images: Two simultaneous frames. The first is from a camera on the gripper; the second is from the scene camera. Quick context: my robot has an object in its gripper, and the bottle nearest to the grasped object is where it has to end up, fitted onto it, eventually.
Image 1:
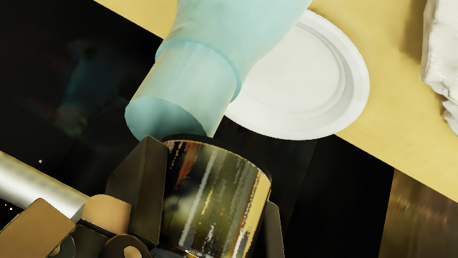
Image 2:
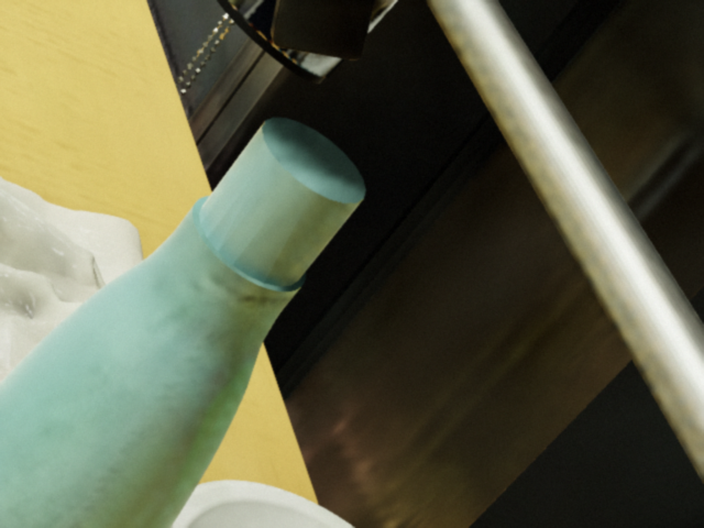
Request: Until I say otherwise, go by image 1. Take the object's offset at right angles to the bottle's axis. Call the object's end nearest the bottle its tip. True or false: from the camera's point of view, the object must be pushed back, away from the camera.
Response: True
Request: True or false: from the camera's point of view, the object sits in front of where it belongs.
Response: True
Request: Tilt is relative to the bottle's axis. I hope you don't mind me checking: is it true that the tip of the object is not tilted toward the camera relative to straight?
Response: No
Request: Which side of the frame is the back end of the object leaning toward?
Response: Right
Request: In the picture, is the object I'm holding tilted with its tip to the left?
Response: Yes
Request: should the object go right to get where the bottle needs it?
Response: no
